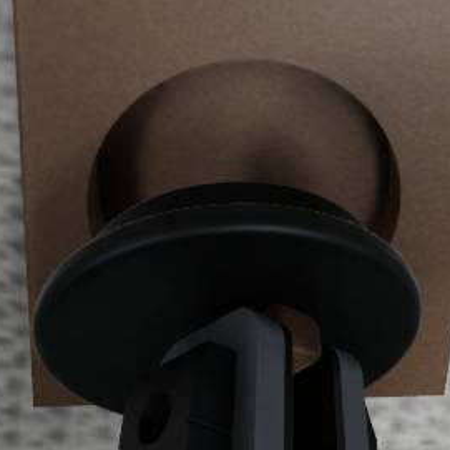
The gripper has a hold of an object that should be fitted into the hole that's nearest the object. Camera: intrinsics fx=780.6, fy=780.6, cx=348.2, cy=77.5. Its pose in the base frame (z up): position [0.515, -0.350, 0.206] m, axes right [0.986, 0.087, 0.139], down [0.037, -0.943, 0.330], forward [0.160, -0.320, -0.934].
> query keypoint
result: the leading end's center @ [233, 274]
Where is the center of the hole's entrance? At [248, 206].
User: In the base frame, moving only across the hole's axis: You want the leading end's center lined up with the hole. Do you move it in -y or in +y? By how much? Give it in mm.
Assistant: 0 mm
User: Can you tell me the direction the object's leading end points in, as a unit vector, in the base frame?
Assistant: [-0.02, 0.39, -0.92]
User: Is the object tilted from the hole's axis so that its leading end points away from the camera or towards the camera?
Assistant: towards
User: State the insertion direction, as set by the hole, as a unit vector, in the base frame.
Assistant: [0.00, 0.00, -1.00]
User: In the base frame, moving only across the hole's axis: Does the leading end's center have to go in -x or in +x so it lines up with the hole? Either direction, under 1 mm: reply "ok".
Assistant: +x
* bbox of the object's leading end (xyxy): [83, 180, 376, 347]
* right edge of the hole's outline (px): [400, 200]
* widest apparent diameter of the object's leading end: 293 px
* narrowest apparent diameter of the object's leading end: 167 px
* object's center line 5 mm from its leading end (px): [234, 300]
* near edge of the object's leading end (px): [230, 180]
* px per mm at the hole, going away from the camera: 4.6
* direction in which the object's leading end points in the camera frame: [-0.11, -0.67, 0.73]
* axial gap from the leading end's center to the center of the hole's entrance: 23 mm
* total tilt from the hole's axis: 23°
